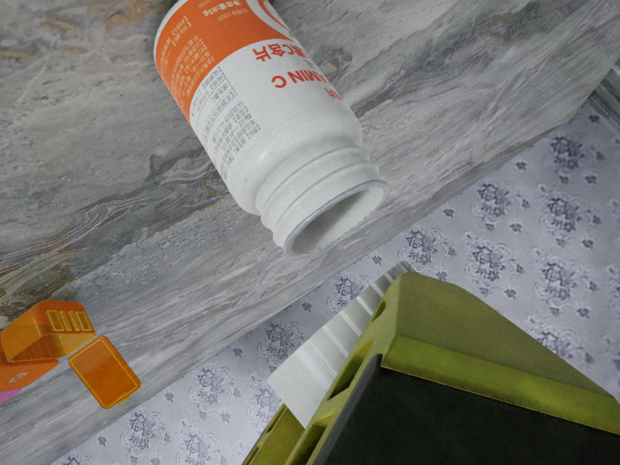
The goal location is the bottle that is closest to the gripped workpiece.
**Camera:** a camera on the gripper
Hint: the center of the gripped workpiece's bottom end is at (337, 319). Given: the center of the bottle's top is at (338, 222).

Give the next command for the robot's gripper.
Swing the gripped workpiece's rear end 8° left and 4° closer to the camera, pivoting on its leading end. Shift the gripped workpiece 14 mm right and 18 mm farther from the camera. Then guide it straight on.
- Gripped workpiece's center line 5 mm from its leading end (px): (351, 336)
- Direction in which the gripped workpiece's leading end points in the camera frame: [-0.64, -0.73, 0.22]
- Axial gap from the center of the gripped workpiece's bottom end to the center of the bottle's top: 25 mm
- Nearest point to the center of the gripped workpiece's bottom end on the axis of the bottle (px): (387, 295)
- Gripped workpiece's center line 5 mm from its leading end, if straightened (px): (349, 338)
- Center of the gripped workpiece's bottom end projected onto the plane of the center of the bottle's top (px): (283, 233)
